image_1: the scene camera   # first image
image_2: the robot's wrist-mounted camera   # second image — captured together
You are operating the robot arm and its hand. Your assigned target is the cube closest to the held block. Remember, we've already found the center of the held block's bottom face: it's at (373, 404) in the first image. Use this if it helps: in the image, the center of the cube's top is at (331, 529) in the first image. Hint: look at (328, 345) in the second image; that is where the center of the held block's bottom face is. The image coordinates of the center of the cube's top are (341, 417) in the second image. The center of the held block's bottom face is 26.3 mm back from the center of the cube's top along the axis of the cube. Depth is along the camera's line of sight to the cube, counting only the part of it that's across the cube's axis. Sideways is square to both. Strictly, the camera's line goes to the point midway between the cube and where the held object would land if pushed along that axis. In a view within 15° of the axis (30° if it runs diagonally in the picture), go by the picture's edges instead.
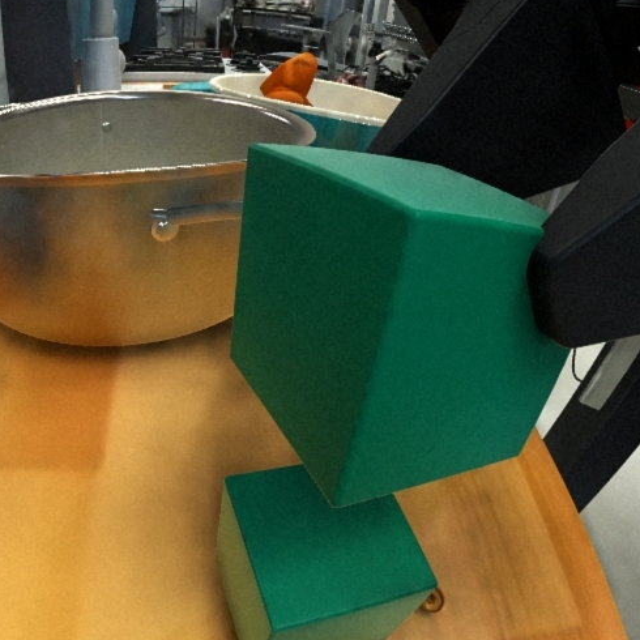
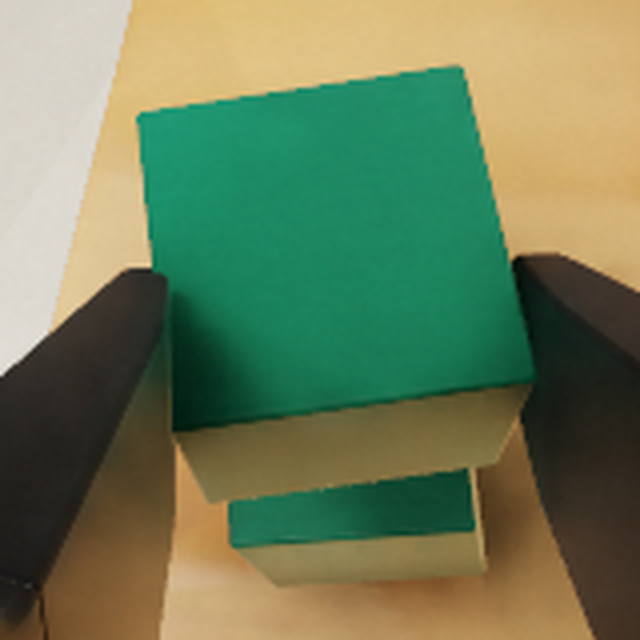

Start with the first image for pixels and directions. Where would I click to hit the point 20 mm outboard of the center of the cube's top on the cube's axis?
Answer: (365, 450)

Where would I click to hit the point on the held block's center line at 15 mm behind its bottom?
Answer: (403, 299)

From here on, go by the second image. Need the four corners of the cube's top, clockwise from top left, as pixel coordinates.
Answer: (222, 315), (451, 293), (477, 532), (226, 548)

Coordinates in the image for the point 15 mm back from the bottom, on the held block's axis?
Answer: (326, 295)

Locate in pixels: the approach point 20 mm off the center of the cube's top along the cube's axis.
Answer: (315, 364)

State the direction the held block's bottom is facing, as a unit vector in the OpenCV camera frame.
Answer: [0.09, 0.43, 0.90]

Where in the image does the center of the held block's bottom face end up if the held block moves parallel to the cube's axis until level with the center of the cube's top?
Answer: (360, 417)

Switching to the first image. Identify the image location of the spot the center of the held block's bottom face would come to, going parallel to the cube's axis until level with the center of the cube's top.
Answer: (327, 517)

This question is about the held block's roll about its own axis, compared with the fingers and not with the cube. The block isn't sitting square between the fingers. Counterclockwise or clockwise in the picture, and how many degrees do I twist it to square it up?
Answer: Clockwise, 4.7°

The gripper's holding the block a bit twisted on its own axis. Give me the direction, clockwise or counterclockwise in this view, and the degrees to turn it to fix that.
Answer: Clockwise, 4.7°

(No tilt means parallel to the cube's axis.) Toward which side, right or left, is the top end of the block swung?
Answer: left

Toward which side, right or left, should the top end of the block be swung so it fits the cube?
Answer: right

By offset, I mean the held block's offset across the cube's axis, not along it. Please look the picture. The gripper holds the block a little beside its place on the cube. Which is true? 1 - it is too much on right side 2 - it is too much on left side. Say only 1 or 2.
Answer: 2

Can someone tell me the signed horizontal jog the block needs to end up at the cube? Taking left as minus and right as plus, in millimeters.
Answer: +1 mm

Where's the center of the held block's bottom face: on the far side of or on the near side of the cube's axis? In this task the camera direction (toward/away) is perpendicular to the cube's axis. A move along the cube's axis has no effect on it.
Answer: Far side

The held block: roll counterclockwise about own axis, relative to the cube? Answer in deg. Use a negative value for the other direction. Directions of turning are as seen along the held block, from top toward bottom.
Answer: 5.6

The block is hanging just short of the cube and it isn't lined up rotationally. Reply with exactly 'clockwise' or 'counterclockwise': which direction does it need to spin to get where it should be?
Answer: clockwise

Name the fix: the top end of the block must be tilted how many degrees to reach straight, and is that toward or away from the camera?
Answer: 7.0 degrees toward the camera

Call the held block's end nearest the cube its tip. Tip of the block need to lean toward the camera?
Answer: No
